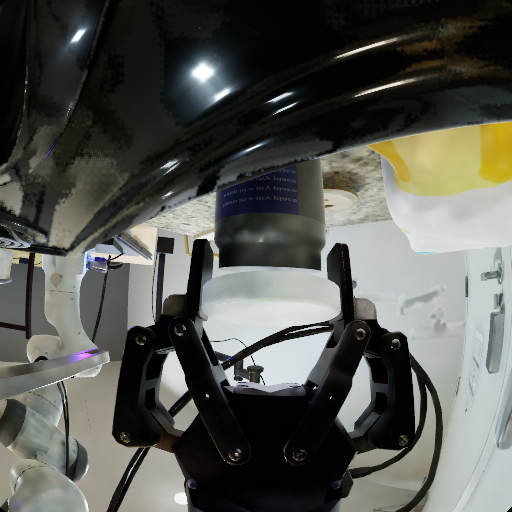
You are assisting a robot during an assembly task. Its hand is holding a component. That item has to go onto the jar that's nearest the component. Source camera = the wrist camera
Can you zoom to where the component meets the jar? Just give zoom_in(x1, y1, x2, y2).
zoom_in(140, 170, 390, 420)
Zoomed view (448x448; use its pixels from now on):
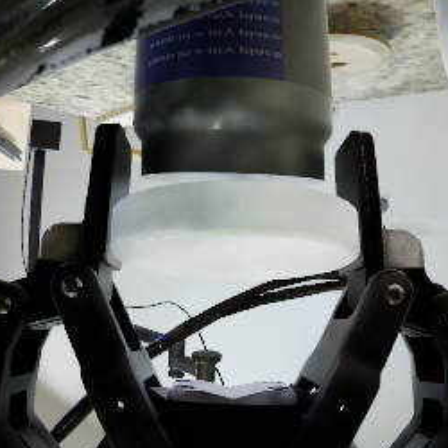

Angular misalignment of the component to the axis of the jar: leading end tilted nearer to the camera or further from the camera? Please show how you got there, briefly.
If it were straight, the component would be seen about 91° from end-on
It's seen about 75° from end-on
Its back end leans 91 - 75 = 16° nearer to the camera, so its leading end points further from the camera
Final answer: further
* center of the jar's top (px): [232, 182]
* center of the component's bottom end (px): [234, 222]
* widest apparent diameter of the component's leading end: 245 px
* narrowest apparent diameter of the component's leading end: 70 px
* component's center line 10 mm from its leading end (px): [234, 259]
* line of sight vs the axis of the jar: 86°
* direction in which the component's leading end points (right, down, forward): [0.04, -0.91, 0.41]
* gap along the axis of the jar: 12.4 mm
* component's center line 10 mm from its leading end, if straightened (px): [233, 259]
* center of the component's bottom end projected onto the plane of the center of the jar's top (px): [236, 176]
